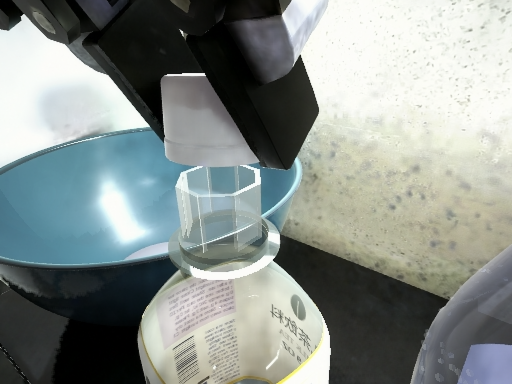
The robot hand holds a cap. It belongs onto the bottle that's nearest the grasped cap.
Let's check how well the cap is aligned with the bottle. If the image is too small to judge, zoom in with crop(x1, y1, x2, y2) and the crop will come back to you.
crop(110, 70, 290, 250)
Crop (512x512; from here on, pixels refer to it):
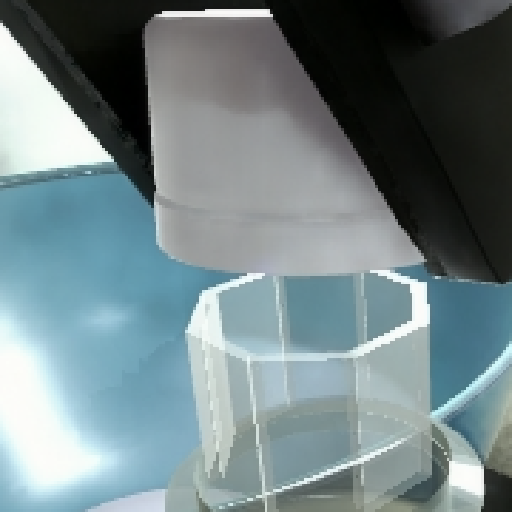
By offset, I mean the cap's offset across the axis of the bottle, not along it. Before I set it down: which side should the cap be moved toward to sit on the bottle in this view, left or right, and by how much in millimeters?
Left, 1.2 millimeters
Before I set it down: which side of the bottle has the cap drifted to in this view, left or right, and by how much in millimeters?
Right, 1.2 millimeters
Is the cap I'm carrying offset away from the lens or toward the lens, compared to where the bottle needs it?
It's offset away from the lens.
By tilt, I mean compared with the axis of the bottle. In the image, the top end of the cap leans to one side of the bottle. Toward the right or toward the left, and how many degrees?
Toward the right, 2°
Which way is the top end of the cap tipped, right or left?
It's tipped right.
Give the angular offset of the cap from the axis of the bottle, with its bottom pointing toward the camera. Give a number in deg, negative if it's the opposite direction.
6
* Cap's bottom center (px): [317, 235]
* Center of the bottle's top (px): [310, 306]
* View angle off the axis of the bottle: 66 degrees
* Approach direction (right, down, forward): [0.03, 0.90, 0.44]
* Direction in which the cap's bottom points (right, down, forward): [0.01, 0.94, 0.34]
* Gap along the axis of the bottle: 6.5 mm
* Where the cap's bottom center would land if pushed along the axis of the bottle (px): [322, 299]
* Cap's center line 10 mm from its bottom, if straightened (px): [310, 129]
